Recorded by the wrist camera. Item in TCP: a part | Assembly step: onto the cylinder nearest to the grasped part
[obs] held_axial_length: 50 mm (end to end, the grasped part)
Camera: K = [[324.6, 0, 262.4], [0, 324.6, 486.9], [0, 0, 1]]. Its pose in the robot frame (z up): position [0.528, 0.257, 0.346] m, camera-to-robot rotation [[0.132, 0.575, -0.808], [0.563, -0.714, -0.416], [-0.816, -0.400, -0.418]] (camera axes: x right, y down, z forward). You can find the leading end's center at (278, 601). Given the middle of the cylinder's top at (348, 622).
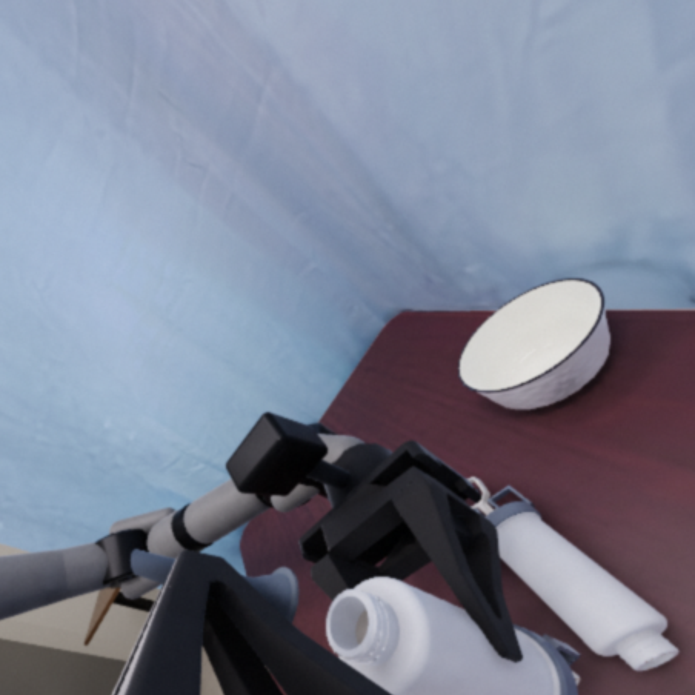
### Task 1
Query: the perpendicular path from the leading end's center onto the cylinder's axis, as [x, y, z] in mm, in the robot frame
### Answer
[-0.2, 0.5, 0.0]

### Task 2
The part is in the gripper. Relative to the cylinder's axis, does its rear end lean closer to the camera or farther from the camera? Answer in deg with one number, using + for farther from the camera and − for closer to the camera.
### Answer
4

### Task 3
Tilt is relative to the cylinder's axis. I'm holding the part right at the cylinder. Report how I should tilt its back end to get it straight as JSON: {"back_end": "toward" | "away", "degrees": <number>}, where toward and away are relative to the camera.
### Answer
{"back_end": "toward", "degrees": 4}

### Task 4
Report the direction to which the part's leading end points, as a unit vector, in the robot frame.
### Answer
[0.02, 0.07, -1.00]

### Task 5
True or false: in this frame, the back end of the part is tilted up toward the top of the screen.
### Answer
False

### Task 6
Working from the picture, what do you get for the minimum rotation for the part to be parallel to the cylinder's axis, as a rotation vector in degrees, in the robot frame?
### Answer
[-4, 1, 0]
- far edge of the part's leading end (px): (263, 596)
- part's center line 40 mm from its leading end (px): (161, 569)
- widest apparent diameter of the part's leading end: 72 px
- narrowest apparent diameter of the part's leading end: 35 px
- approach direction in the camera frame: [0.82, 0.40, 0.42]
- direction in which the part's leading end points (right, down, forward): [0.86, 0.36, 0.37]
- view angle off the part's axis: 59°
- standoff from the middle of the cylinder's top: 32.1 mm
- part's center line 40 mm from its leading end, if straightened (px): (165, 565)
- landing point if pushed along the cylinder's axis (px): (347, 623)
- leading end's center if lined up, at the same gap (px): (279, 600)
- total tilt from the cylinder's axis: 4°
